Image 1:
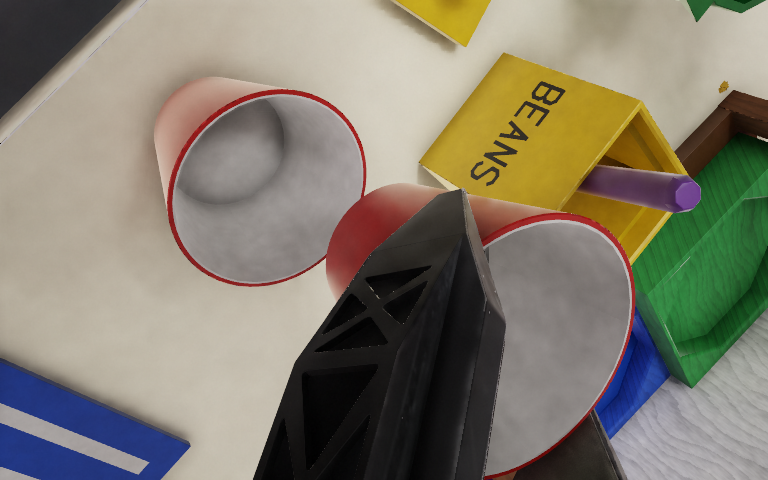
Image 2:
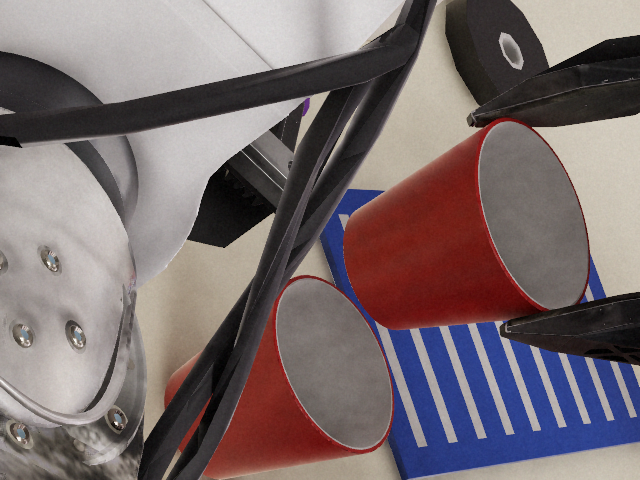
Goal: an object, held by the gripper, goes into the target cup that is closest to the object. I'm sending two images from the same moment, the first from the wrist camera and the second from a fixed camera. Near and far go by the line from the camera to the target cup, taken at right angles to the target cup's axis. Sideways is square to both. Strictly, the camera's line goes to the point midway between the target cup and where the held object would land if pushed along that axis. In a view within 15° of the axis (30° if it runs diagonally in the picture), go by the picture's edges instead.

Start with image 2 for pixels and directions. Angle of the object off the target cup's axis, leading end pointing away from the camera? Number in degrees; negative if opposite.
3

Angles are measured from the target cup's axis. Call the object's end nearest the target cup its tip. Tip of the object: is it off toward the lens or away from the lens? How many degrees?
Away from the lens, 3°

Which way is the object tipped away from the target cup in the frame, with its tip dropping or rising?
rising

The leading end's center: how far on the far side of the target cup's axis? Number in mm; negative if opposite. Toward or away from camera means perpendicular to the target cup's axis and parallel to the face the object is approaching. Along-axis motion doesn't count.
-5.1
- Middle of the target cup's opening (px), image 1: [274, 194]
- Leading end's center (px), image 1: [392, 253]
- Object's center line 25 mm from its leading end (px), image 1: [449, 297]
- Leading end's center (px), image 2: [381, 268]
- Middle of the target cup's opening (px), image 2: [335, 362]
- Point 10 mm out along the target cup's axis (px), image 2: [363, 350]
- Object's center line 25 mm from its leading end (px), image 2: [456, 242]
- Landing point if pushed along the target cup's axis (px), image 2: [299, 308]
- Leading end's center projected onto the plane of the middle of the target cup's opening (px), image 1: [336, 205]
